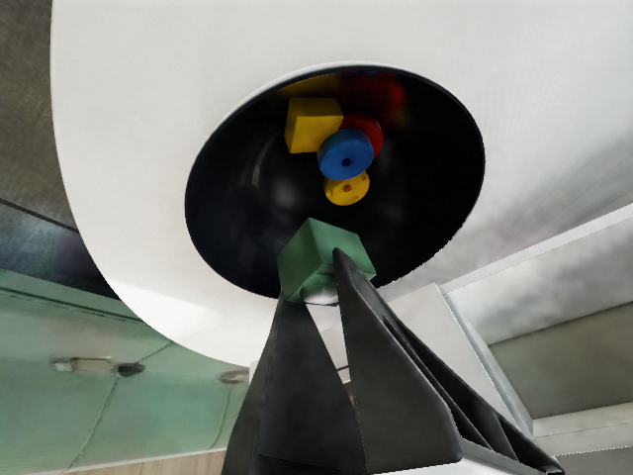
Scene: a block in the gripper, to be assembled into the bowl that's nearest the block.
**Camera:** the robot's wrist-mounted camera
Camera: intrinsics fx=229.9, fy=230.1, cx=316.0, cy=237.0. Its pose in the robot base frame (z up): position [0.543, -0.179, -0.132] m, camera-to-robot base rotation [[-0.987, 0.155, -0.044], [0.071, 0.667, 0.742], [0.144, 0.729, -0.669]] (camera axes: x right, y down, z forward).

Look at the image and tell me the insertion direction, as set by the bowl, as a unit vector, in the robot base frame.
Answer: [0.00, 0.00, -1.00]
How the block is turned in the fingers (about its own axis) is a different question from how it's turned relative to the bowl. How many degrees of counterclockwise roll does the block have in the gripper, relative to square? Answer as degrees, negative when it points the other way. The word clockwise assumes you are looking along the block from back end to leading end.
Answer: 11
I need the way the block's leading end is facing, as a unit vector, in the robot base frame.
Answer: [0.09, -0.02, -1.00]
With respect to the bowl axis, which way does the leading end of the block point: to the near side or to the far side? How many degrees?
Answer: 2 degrees to the near side
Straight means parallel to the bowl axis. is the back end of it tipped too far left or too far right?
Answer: right
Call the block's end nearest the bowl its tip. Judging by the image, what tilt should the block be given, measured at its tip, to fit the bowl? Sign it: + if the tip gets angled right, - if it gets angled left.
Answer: 5°
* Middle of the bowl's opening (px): (339, 234)
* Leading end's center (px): (317, 245)
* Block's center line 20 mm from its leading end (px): (325, 272)
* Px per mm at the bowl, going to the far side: 1.1
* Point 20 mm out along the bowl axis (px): (346, 259)
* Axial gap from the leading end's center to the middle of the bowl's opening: 3.8 mm
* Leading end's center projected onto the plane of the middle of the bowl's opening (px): (316, 241)
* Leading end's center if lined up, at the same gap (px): (340, 238)
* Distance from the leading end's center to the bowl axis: 15.0 mm
